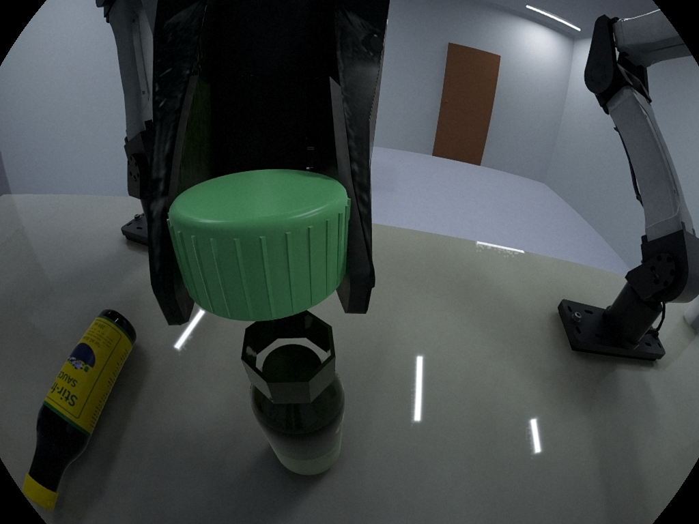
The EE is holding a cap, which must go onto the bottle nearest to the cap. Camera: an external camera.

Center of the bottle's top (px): [287, 342]
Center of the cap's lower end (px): [264, 265]
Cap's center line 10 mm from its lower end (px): [259, 224]
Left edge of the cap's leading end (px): [186, 275]
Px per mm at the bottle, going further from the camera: 2.5
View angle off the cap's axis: 58 deg
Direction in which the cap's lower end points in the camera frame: [-0.05, 0.85, 0.53]
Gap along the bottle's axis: 33.3 mm
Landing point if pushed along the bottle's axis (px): [279, 352]
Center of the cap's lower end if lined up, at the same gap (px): [276, 255]

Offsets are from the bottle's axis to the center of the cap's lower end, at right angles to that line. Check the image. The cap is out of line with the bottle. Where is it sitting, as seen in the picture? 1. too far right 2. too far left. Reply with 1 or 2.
2

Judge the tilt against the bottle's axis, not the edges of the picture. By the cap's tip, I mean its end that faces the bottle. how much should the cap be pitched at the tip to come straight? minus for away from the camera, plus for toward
-4°

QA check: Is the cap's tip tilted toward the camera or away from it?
The tip is tilted 4° toward the camera.

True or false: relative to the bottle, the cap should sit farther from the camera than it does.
True

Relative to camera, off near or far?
Near
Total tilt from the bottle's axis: 4 deg
